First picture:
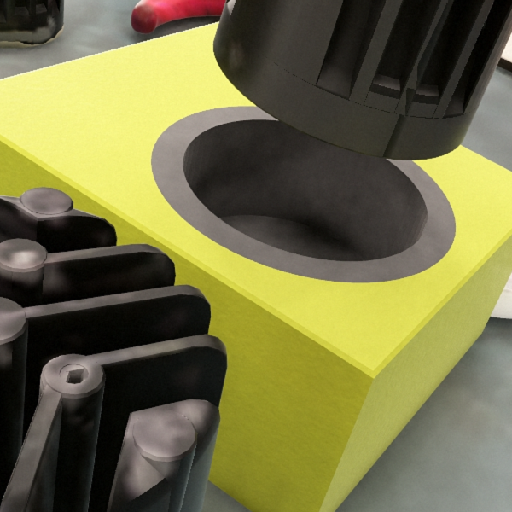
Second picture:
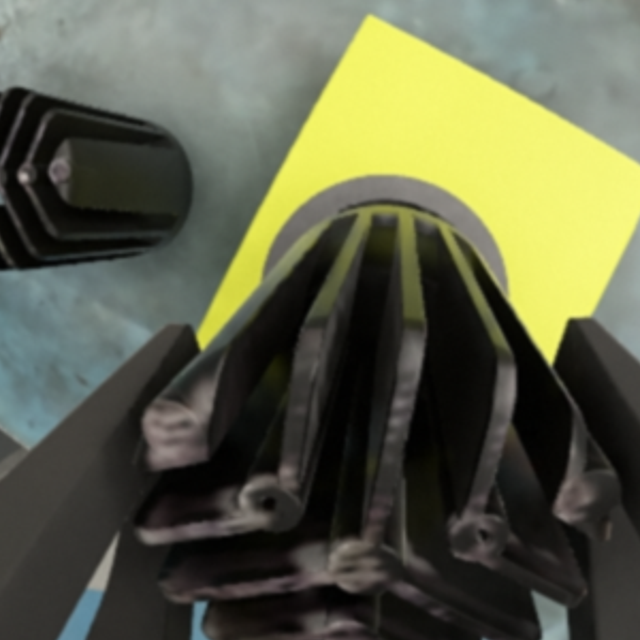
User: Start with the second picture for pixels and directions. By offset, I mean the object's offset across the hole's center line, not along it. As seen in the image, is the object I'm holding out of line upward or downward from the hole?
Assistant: downward
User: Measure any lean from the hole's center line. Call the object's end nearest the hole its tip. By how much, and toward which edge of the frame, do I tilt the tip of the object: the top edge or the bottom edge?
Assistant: 4° toward the bottom edge
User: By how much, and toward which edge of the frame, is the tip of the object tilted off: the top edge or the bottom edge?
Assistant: 4° toward the top edge
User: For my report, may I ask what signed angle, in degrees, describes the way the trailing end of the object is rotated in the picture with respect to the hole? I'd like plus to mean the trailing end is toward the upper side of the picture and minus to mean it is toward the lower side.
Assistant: -4°
